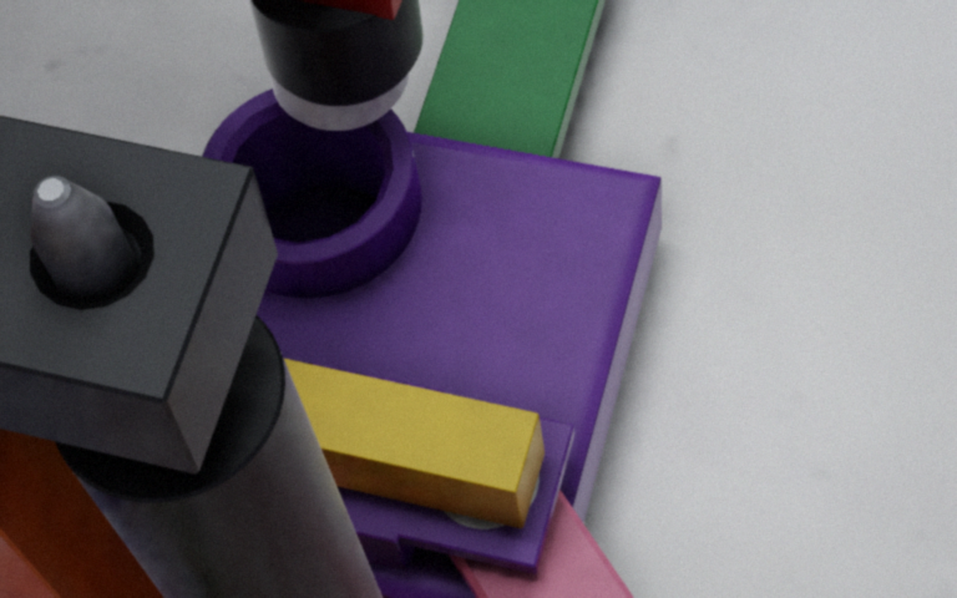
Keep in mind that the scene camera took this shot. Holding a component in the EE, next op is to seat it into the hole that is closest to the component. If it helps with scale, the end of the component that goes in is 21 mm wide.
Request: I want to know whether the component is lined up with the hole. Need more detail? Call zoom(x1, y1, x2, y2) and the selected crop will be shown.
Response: zoom(100, 0, 570, 470)
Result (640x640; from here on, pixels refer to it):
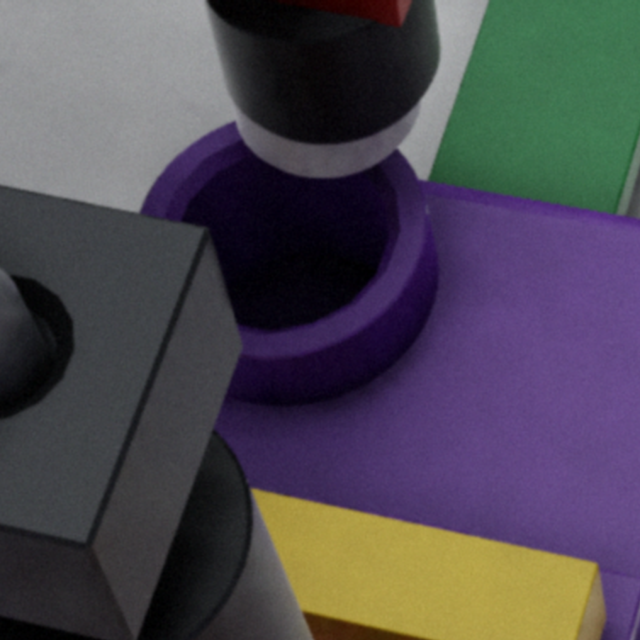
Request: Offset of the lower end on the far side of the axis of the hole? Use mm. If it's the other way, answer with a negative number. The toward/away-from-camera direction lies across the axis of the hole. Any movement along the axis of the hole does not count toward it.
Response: 7.2
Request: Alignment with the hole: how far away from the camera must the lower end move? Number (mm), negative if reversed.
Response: -7.2
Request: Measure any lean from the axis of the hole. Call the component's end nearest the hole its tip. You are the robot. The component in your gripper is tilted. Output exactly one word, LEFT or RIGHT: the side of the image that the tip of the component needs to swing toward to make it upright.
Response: RIGHT
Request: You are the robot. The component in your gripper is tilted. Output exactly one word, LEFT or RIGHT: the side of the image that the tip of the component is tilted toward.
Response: LEFT
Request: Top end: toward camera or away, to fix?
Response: toward
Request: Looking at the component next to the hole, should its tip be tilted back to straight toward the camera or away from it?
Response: Its tip should be tilted back away from the camera.
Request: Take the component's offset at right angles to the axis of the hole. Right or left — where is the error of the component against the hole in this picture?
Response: Right
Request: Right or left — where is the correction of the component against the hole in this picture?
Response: Left
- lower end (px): (330, 113)
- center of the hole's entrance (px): (279, 229)
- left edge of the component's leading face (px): (242, 136)
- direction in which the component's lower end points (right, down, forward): [0.07, 0.54, 0.84]
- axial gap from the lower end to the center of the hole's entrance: 8.7 mm
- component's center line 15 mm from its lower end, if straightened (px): (307, 31)
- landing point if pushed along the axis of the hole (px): (342, 158)
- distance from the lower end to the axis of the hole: 11.7 mm
